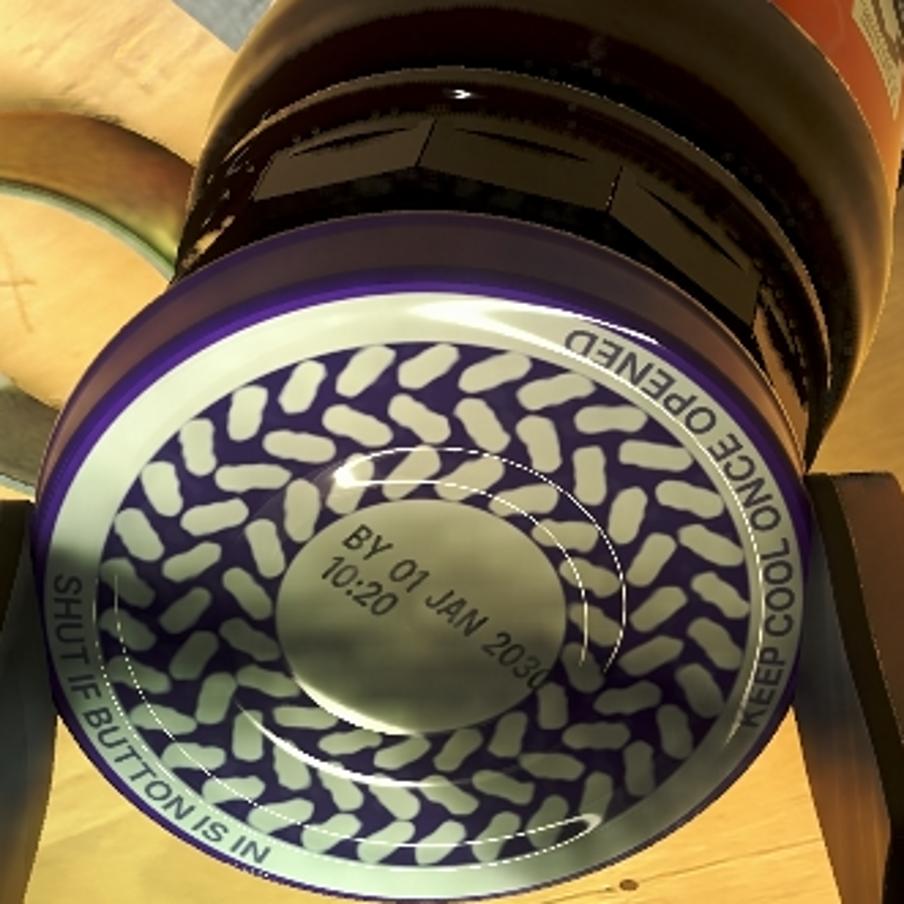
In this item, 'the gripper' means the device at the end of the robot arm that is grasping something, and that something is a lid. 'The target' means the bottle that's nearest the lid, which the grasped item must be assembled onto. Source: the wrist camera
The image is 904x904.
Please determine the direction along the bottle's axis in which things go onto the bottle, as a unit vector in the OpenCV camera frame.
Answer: [0.28, -0.67, 0.69]
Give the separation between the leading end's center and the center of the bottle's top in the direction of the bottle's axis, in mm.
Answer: 13.3 mm
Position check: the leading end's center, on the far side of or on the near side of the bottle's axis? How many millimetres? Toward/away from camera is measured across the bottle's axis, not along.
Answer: Far side, 1.8 mm
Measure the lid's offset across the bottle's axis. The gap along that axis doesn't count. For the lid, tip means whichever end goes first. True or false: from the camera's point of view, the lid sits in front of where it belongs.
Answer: False
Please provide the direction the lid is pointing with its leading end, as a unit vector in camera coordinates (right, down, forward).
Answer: [0.02, -0.53, 0.85]
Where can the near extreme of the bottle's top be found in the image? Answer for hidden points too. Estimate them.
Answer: [547, 189]
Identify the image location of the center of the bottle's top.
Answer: [460, 443]
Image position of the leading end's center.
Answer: [419, 560]
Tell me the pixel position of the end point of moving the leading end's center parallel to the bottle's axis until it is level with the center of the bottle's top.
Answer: [454, 455]
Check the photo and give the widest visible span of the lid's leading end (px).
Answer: 775 px
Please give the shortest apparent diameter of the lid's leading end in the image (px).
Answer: 629 px
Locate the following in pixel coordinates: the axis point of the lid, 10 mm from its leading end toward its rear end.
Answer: [420, 632]
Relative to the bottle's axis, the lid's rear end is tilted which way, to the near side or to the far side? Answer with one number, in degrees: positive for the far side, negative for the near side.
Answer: -15.2
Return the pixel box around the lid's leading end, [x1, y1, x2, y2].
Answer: [35, 208, 809, 839]
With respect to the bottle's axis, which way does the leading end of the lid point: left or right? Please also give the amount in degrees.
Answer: Left, 11.7°
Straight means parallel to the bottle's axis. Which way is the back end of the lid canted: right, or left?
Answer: It's canted right.
